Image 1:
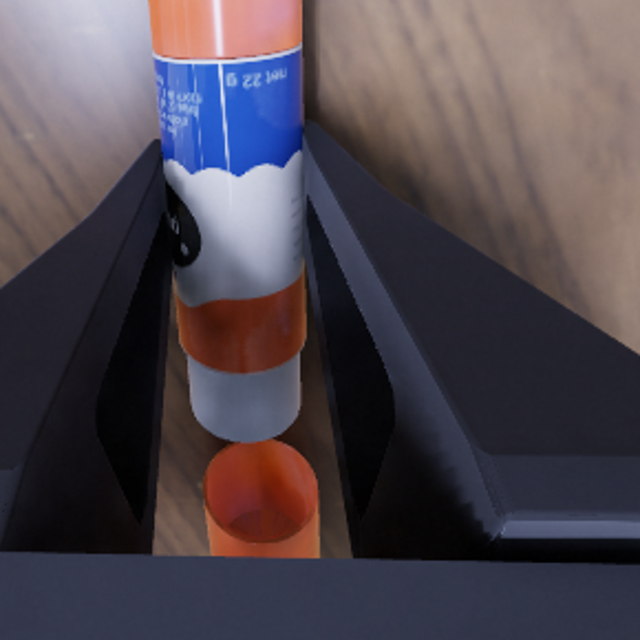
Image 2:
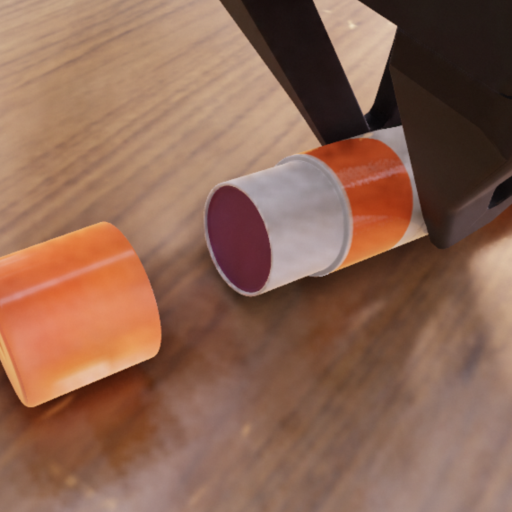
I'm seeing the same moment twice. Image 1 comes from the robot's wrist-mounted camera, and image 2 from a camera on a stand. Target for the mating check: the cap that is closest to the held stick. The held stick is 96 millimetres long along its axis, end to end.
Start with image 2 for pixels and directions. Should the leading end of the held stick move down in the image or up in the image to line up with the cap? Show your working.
Leading end at (235, 241), cap at (125, 291)
Gap along the axis ≈ 26.7 mm
Pushed straight in, it lands at (121, 284)
Its miss has a component of 8.0 px up in the image
Scale that way ≈ 5.26 px/mm
Offset = 8.0 / 5.26 = 1.5 mm
So: down
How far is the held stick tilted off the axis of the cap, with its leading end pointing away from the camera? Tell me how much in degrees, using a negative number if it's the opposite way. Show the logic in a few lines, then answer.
Leading end at (235, 241)
30 mm back along its center line: (345, 203)
If it were straight, that would be at (344, 200)
The difference has a component of 0.6 px closer to the camera
At about 3.35 px/mm, that's 0.6 / 3.35 = 0.2 mm
Its rear end leans asin(0.2 / 30) = 0° that way
So: 0
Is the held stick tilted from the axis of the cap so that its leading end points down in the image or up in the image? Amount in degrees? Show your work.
Leading end at (235, 241)
30 mm back along its center line: (345, 203)
If it were straight, that would be at (344, 200)
The difference has a component of 3.3 px down in the image
At about 4.46 px/mm, that's 3.3 / 4.46 = 0.7 mm
Its rear end leans asin(0.7 / 30) = 1° that way, so its leading end points up in the image
So: up, 1°
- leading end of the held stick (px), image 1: (245, 397)
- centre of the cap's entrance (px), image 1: (259, 485)
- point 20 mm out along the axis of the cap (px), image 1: (254, 419)
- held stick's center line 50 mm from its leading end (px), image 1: (234, 191)
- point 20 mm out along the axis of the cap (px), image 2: (212, 257)
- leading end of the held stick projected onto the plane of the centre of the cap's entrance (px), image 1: (252, 486)
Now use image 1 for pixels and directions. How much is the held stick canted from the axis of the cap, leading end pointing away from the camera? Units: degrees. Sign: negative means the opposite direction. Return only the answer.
-1
